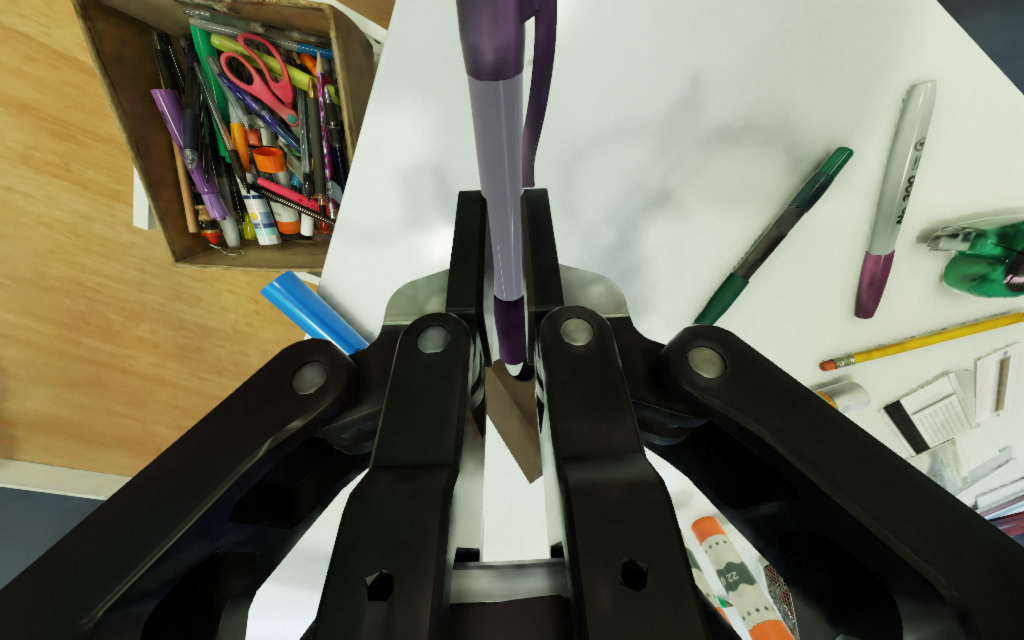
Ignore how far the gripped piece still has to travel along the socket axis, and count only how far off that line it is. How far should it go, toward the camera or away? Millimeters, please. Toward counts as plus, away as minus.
-4.3 mm
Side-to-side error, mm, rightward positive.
-3.3 mm
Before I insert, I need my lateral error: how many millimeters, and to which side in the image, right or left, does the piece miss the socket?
3.3 mm, left
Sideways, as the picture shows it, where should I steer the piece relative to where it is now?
Further right
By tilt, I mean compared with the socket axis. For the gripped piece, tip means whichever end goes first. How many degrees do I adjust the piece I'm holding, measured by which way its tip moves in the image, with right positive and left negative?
-9°
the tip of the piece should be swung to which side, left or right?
left
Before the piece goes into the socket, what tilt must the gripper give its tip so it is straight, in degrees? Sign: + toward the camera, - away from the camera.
+3°
